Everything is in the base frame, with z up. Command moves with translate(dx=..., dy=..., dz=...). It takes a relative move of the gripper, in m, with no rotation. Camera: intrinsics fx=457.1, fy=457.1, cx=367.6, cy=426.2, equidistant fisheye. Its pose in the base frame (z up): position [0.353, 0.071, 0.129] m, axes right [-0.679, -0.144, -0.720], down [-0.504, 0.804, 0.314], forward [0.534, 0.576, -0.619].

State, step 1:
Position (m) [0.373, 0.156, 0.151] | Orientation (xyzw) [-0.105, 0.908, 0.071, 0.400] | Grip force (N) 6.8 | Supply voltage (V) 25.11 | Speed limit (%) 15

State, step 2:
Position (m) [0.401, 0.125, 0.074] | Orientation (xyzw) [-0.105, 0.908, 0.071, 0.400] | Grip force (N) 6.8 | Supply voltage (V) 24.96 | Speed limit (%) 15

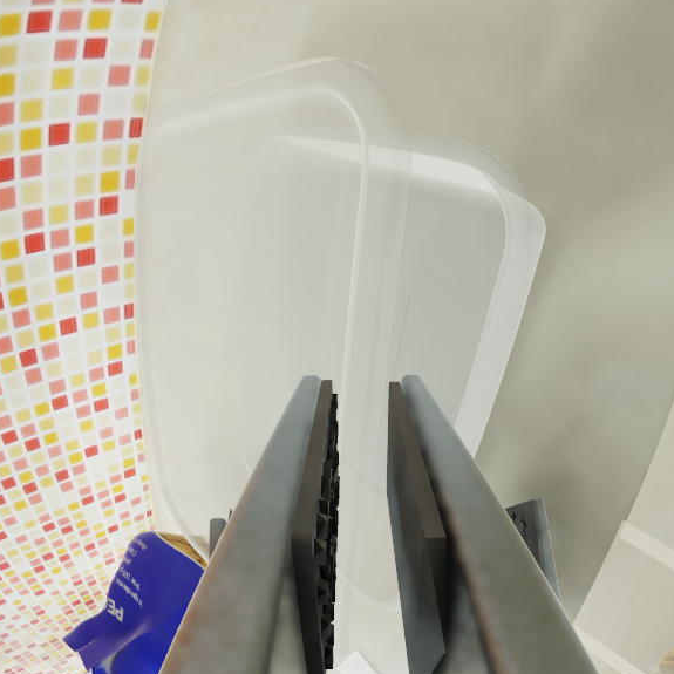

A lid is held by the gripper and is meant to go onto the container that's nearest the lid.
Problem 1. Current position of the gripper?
[0.401, 0.125, 0.074]

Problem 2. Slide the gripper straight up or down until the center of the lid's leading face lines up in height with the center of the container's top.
translate(dx=0.000, dy=0.000, dz=-0.036)

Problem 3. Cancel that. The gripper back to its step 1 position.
translate(dx=-0.028, dy=0.031, dz=0.077)
